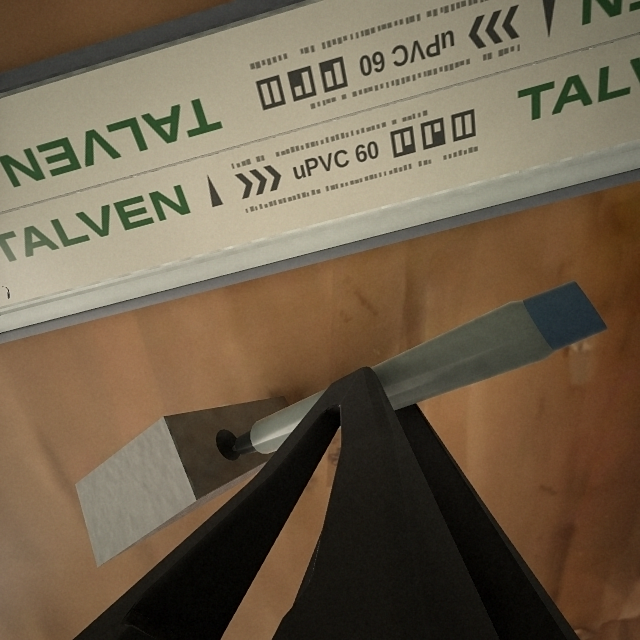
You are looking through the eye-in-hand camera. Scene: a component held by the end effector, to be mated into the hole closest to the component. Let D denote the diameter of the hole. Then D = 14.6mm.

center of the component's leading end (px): (233, 448)
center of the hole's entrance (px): (228, 444)
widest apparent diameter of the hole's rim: 33 px
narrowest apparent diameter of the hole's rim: 21 px
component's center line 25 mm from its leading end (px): (265, 435)
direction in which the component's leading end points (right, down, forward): [-0.68, 0.45, 0.58]
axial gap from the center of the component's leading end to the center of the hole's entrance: 1.5 mm
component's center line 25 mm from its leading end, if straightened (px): (276, 418)
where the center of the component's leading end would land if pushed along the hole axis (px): (231, 450)
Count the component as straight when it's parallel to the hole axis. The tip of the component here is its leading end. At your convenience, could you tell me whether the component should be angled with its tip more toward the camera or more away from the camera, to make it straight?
Toward
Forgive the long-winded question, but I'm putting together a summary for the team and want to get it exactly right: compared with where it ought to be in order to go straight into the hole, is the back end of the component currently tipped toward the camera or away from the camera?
Toward
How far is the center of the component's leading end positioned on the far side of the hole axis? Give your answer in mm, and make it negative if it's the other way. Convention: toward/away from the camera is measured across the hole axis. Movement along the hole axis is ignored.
-0.4
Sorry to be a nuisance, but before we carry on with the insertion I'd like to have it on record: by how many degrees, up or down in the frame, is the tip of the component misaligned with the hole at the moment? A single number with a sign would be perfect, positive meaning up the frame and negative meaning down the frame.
+7°
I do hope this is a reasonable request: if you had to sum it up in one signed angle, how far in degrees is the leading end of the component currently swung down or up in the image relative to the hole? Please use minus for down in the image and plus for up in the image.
+7°
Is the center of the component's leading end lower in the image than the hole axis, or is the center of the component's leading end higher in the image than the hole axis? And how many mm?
lower, 2.8 mm
